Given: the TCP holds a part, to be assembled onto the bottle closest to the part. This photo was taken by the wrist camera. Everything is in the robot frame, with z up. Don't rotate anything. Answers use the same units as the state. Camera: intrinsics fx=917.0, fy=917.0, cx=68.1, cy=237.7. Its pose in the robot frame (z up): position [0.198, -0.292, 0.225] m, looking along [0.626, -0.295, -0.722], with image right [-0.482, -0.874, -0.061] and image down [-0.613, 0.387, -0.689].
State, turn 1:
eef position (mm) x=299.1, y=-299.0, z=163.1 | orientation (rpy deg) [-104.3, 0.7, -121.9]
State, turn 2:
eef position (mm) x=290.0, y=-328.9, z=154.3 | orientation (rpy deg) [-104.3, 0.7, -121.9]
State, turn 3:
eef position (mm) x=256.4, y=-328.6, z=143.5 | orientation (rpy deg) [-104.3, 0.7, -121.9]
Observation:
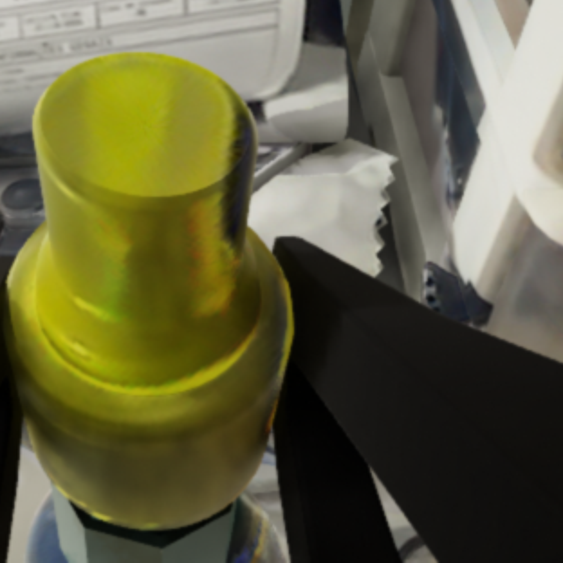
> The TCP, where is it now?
x=256.4, y=-328.6, z=143.5
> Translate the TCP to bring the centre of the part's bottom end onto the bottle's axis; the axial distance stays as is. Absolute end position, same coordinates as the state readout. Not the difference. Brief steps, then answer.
Now at x=256.4, y=-328.6, z=143.5
Move by x=-2.0, y=1.1, z=0.0
x: 256.4 - 2.0 = 254.4
y: -328.6 + 1.1 = -327.5
z: 143.5 + 0.0 = 143.5
So: x=254.4, y=-327.5, z=143.5
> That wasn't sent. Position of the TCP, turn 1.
x=299.1, y=-299.0, z=163.1
